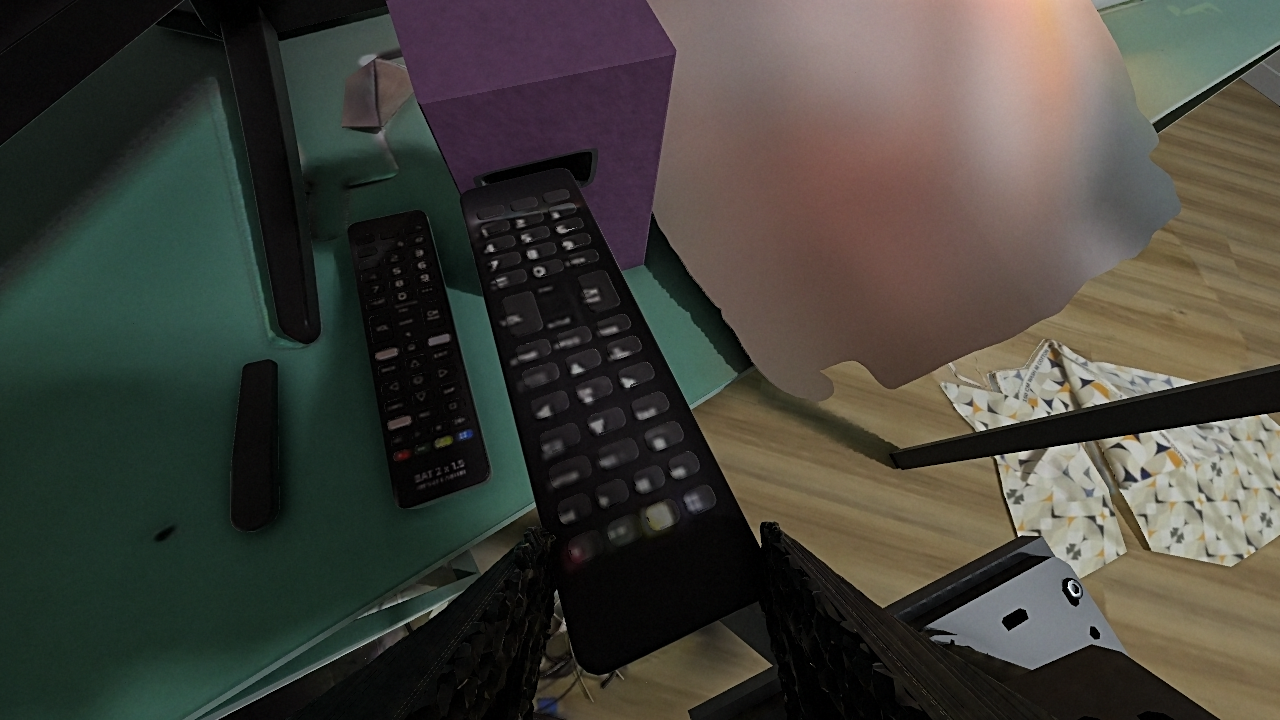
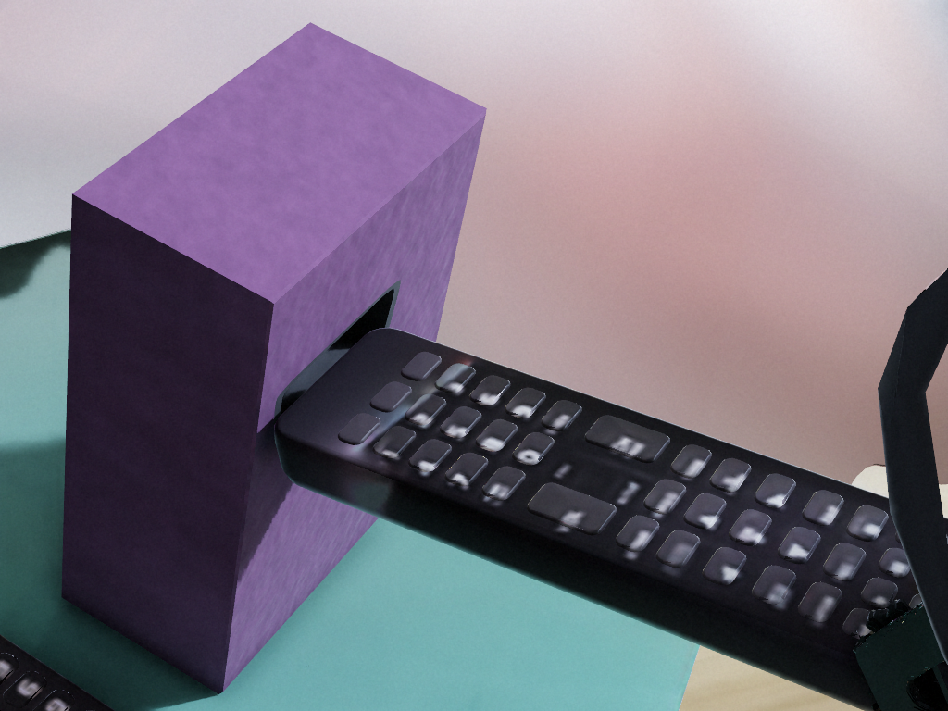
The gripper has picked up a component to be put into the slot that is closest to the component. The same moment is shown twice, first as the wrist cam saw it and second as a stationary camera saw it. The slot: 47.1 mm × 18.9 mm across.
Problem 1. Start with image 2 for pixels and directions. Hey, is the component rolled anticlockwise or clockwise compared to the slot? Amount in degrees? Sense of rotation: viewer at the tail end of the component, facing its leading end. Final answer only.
1° anticlockwise

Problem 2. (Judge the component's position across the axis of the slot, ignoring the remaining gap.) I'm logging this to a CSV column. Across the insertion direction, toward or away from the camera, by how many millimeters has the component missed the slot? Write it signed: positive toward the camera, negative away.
6.8

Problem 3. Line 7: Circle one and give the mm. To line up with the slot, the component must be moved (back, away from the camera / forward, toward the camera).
Back, away from the camera, 6.8 mm

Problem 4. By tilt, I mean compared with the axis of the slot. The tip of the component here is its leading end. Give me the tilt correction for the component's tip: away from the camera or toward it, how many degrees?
Toward the camera, 10°

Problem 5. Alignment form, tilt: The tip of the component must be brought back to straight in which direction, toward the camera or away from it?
The tip must be brought back 10° toward the camera.

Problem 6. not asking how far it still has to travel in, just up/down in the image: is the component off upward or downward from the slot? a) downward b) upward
a

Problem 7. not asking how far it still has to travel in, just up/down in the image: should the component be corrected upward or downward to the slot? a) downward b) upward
b

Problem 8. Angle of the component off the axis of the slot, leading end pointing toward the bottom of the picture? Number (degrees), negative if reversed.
+8

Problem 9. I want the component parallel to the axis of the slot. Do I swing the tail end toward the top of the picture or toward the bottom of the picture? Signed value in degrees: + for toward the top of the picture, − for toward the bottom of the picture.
-8

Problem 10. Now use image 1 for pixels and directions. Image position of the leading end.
(518, 194)

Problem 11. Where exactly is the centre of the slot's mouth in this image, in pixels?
(540, 180)

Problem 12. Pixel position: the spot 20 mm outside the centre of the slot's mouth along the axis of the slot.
(555, 216)

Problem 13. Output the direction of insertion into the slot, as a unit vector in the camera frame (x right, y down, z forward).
[-0.37, -0.88, 0.29]

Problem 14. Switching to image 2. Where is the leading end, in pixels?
(324, 399)

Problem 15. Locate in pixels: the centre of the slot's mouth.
(336, 365)

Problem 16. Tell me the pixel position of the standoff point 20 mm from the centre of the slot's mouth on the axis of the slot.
(409, 404)

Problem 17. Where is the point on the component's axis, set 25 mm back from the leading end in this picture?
(417, 434)

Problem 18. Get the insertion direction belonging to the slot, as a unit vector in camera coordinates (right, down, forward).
[-0.85, -0.45, 0.26]

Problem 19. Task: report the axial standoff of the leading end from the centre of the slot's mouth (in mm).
3.8

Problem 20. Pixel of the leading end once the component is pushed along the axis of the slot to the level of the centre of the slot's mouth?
(310, 392)

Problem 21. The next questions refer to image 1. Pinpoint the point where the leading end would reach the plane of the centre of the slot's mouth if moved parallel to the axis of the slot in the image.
(516, 187)
